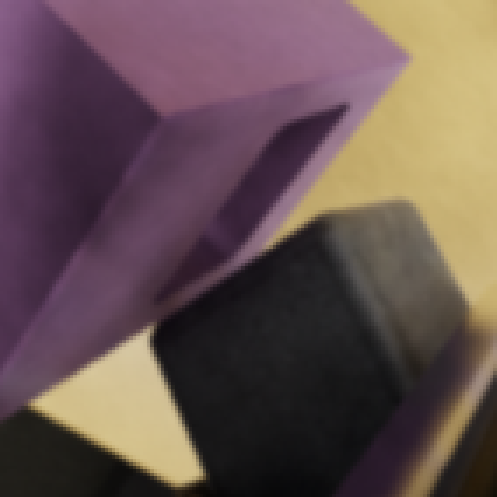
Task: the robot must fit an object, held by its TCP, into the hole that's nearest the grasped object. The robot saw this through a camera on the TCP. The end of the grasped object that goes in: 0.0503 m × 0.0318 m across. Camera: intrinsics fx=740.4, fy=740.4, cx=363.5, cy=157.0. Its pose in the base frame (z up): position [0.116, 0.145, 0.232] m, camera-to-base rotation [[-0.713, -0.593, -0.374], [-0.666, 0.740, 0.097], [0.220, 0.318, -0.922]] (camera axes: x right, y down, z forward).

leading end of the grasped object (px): [276, 257]
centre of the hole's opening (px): [254, 201]
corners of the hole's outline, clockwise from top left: [280, 125], [354, 100], [235, 257], [147, 309]
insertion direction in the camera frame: [-0.72, -0.67, 0.16]
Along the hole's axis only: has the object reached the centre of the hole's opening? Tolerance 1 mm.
no
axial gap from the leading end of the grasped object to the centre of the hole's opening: 13.8 mm
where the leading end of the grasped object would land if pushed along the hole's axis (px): [226, 207]
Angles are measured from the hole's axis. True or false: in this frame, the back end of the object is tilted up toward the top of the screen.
False
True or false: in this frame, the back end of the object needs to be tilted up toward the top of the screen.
True
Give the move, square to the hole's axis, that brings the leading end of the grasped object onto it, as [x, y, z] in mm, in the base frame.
[-7.4, -1.1, -12.1]
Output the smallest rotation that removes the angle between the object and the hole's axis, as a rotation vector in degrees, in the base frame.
[10, -5, 16]
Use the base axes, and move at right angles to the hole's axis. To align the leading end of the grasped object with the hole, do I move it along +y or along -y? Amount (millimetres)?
1.1 mm -y
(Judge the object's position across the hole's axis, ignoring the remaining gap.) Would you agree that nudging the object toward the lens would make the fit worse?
Yes
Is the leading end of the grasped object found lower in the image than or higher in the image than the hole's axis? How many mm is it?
4.7 mm lower
